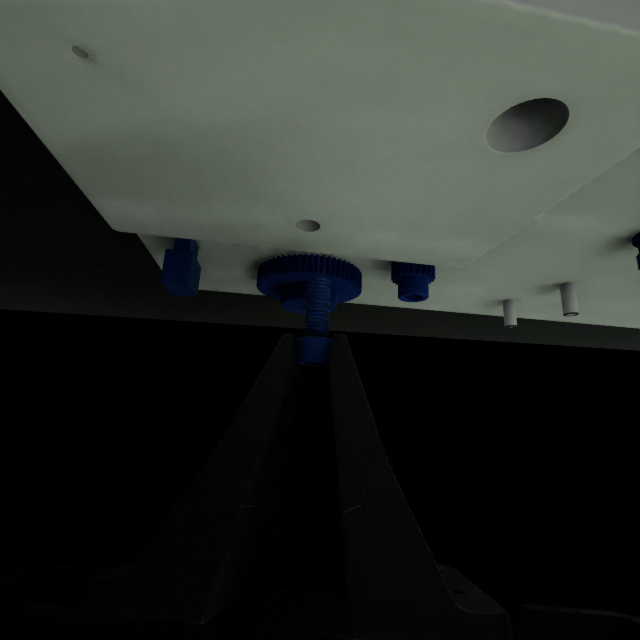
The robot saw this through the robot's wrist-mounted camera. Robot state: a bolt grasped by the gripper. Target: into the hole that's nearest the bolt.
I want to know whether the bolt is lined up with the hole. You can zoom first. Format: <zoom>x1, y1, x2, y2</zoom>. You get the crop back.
<zoom>240, 180, 440, 380</zoom>
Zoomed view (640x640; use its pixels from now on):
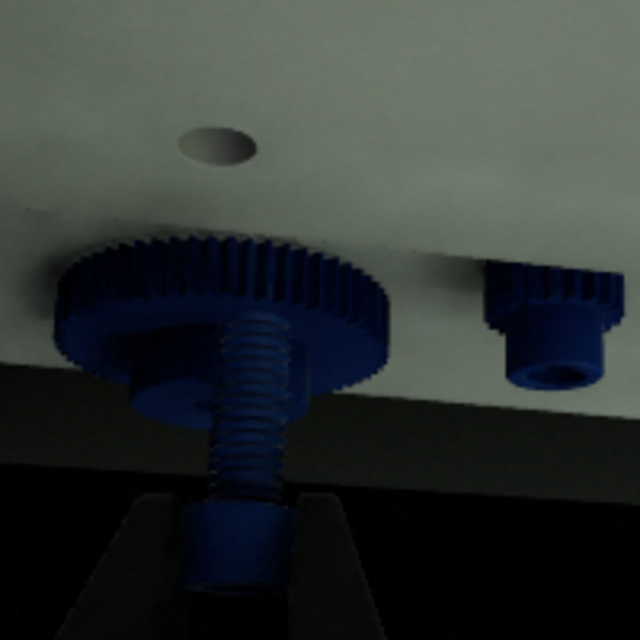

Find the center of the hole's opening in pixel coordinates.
[216, 147]

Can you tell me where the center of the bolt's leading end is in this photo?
[254, 324]

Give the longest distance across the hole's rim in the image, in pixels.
78

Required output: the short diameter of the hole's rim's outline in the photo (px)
38

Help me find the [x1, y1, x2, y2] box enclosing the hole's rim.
[178, 128, 255, 166]

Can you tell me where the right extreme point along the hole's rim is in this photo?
[256, 150]

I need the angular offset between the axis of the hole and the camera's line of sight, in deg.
62

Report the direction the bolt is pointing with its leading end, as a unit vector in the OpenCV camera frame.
[0.05, -0.97, 0.23]

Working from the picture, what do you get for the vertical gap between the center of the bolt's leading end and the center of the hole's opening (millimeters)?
23

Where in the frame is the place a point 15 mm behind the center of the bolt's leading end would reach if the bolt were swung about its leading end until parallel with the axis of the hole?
[248, 460]

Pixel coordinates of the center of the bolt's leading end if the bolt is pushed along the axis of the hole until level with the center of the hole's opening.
[262, 131]

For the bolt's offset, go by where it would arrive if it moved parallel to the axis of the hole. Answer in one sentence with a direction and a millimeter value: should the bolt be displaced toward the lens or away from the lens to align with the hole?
It should be displaced 4 mm away from the lens.

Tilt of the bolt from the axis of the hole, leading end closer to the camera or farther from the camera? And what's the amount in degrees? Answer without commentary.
1 deg closer

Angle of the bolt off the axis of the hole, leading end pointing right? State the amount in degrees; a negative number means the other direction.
1

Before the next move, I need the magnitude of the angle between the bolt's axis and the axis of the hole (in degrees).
1
